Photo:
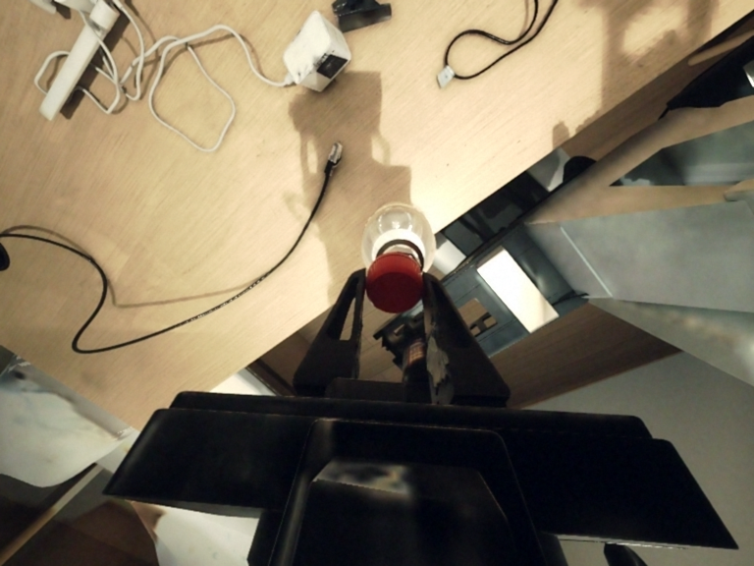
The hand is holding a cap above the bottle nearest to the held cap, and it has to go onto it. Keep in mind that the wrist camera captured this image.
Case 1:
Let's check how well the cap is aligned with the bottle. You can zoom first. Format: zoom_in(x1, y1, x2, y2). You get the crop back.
zoom_in(330, 220, 430, 320)
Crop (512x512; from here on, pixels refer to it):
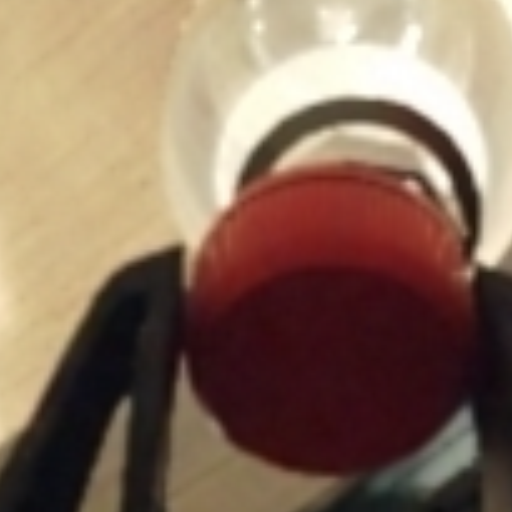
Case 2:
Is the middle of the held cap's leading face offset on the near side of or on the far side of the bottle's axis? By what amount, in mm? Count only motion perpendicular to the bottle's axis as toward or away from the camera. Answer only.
0 mm
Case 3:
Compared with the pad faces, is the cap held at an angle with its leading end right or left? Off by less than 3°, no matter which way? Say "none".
none
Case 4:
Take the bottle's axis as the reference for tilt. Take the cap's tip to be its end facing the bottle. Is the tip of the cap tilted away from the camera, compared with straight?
No
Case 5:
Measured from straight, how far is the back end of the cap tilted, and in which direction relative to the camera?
11°, away from the camera
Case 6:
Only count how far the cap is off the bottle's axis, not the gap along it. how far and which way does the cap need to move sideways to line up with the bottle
4 mm right
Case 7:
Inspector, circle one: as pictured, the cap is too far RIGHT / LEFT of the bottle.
Left
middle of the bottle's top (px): [359, 261]
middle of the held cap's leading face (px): [327, 285]
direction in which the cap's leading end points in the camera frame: [0.05, -0.56, 0.83]
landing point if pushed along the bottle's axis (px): [327, 266]
